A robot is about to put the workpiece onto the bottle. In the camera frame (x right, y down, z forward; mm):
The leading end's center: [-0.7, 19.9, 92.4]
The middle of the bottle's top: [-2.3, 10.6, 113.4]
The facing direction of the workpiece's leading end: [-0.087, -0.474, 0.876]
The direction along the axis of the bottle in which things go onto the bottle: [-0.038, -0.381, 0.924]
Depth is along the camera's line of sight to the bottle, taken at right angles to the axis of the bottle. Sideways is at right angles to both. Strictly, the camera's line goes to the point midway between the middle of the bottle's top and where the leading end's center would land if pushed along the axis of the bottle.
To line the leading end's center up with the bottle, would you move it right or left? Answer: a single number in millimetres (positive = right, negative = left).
-1

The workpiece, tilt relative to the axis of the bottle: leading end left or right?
Left

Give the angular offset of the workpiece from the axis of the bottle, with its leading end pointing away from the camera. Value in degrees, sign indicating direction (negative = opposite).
-6

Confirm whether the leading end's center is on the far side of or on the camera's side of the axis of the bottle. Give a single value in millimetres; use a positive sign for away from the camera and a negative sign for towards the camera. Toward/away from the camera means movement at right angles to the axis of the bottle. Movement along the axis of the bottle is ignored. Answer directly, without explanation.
1
